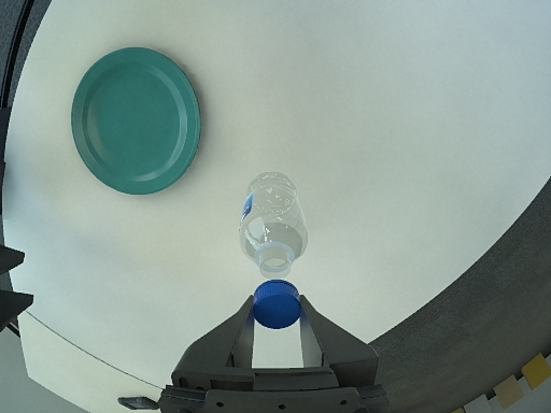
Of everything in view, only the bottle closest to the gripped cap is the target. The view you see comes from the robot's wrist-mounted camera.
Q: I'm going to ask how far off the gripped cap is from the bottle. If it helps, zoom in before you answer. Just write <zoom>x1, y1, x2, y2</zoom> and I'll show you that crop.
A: <zoom>220, 240, 330, 350</zoom>
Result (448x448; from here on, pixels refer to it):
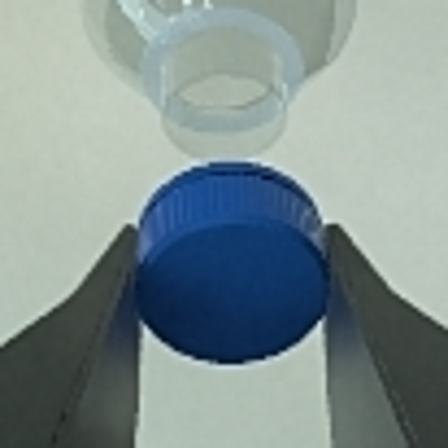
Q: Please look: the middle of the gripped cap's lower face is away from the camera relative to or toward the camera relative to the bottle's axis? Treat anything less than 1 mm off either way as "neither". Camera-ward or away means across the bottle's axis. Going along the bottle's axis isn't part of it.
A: Toward
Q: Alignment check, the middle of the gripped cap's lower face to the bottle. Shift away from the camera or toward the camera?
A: Away
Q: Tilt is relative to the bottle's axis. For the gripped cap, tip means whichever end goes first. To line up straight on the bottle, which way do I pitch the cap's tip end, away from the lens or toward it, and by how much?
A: Toward the lens, 12°
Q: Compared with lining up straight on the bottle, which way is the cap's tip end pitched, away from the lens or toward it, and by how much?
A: Away from the lens, 12°
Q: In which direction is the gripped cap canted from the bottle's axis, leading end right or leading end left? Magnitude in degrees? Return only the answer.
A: Left, 1°
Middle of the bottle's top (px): (224, 117)
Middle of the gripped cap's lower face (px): (229, 238)
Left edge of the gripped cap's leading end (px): (136, 242)
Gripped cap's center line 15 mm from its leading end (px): (233, 297)
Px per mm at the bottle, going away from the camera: 4.0
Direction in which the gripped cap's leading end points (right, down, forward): [-0.03, -0.28, 0.96]
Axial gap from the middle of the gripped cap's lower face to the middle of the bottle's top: 32.7 mm
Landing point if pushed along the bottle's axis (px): (223, 104)
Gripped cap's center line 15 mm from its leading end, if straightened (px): (233, 311)
